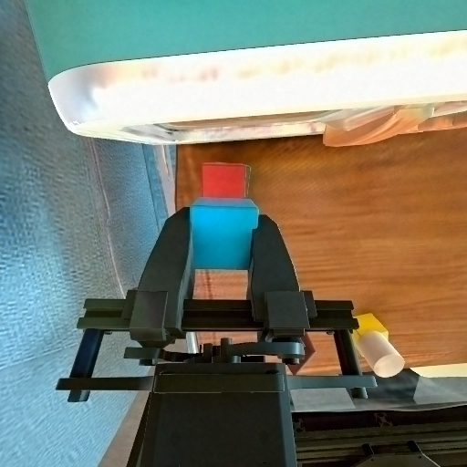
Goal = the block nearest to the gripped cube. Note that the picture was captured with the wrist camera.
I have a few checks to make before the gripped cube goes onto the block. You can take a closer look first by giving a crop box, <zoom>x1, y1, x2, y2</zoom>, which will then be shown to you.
<zoom>160, 110, 330, 280</zoom>
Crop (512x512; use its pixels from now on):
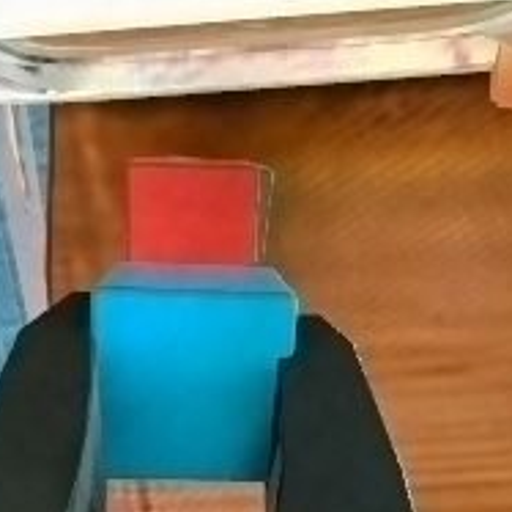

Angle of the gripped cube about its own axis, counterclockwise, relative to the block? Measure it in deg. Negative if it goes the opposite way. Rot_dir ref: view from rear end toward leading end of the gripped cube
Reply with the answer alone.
-1.2

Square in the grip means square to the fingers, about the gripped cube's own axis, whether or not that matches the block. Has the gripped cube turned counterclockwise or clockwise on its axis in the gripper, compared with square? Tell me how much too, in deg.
clockwise, 0.6 degrees

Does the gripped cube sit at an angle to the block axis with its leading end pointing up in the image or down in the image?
down

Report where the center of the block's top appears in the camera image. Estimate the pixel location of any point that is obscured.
(191, 300)

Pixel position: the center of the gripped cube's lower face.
(192, 343)

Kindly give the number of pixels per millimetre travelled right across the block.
4.3

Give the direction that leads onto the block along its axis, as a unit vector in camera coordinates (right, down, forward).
[-0.04, -0.33, 0.94]

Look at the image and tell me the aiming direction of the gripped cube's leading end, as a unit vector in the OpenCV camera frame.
[-0.04, -0.28, 0.96]

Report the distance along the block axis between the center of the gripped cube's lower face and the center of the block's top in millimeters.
Can't tell exactly from nearly end-on: roughly 28 to 45 mm. A look from the side would help.

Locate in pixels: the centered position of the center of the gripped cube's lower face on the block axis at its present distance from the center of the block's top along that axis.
(190, 342)

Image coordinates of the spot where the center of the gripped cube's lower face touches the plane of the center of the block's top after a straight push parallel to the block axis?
(193, 300)
